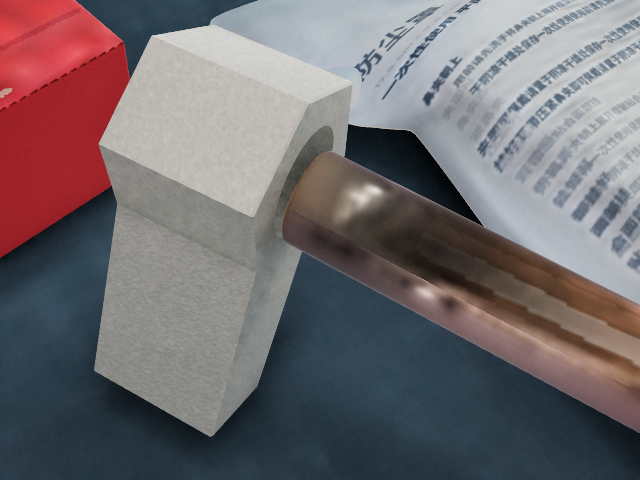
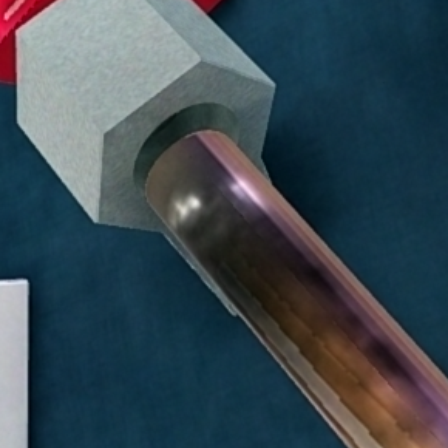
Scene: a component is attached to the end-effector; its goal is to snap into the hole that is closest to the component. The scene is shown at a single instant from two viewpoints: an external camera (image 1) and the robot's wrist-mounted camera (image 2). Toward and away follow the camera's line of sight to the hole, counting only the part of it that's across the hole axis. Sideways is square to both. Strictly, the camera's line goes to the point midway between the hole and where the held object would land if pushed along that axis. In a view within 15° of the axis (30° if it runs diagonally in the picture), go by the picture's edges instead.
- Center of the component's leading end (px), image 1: (304, 194)
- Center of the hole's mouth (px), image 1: (305, 182)
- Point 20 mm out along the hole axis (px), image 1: (381, 217)
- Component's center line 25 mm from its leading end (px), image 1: (399, 243)
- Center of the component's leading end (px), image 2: (186, 168)
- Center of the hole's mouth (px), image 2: (187, 154)
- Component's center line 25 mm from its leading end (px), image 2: (248, 240)
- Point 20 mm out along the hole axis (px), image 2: (235, 209)
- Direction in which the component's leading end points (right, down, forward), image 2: [-0.60, -0.69, 0.40]
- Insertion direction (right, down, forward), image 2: [-0.59, -0.67, 0.44]
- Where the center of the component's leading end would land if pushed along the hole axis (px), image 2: (183, 164)
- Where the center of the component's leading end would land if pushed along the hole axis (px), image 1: (299, 192)

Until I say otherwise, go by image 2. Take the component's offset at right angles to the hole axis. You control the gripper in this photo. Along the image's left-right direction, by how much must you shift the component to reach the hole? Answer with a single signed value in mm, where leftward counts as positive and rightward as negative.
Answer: -2.3 mm

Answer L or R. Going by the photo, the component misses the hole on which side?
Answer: L

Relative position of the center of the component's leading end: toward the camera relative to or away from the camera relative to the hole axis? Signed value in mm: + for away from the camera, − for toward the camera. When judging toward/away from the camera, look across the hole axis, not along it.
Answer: 1.8

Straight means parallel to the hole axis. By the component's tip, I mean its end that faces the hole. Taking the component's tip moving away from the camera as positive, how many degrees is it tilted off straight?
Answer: -3°

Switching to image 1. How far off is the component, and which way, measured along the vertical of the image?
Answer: 2.7 mm toward the bottom

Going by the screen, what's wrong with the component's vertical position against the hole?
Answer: It's low
